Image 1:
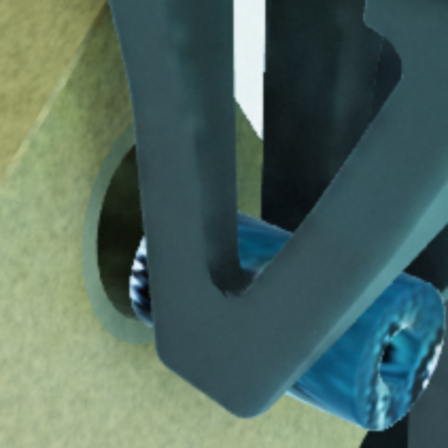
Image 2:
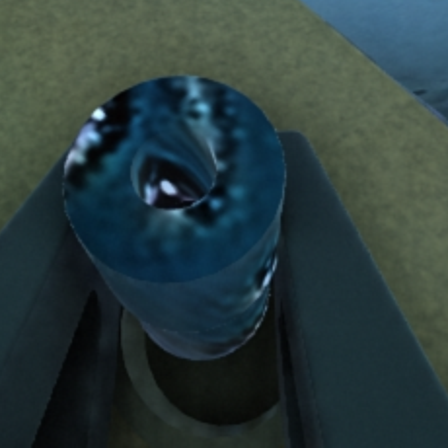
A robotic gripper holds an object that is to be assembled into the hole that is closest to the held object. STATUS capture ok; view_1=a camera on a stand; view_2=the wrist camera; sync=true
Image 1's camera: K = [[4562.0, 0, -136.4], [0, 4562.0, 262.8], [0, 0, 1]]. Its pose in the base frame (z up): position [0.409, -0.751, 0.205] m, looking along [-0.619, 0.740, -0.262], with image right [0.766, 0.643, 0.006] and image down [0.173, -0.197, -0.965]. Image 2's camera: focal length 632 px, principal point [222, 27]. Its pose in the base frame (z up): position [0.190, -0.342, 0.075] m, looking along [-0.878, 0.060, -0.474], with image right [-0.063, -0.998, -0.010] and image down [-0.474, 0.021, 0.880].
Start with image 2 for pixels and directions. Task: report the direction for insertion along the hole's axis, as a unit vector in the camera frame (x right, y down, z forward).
[0.06, 0.47, 0.88]

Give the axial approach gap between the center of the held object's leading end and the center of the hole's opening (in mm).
1.4 mm

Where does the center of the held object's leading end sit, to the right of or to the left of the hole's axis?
left

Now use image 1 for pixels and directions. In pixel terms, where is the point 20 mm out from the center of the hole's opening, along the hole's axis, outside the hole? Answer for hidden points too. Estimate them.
[297, 254]

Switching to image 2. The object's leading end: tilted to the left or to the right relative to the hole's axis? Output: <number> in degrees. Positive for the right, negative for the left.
-1

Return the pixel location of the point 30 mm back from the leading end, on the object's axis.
[176, 180]

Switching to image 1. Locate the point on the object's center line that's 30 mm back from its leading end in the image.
[381, 349]

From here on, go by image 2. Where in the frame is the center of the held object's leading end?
[201, 286]

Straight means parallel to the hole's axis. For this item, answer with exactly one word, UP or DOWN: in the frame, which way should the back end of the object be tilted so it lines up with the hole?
DOWN

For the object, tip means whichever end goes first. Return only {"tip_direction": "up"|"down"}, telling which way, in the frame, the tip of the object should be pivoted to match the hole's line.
{"tip_direction": "up"}

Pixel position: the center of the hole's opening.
[214, 325]

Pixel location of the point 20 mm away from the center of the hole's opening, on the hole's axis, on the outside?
[199, 312]

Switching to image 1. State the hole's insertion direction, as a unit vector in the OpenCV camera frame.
[-0.77, -0.17, 0.62]

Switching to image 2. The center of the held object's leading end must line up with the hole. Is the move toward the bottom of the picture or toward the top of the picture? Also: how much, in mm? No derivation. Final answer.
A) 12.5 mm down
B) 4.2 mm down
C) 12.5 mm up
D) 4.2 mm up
B

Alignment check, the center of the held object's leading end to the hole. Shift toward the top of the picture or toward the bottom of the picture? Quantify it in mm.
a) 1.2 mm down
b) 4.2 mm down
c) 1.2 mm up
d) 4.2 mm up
b

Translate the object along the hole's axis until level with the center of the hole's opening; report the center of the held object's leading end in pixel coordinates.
[203, 287]

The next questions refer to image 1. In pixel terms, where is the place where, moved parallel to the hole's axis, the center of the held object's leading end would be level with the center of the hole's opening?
[162, 257]

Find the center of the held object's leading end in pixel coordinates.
[172, 259]

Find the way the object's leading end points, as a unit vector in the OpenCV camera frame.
[-0.74, -0.34, 0.58]

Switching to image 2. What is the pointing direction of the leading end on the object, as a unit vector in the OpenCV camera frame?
[0.05, 0.62, 0.79]

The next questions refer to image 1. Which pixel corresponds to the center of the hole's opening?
[155, 224]

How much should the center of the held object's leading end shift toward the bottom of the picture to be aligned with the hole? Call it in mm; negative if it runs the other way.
-3.5

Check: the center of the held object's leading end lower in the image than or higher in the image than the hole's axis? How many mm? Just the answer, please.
lower, 3.5 mm
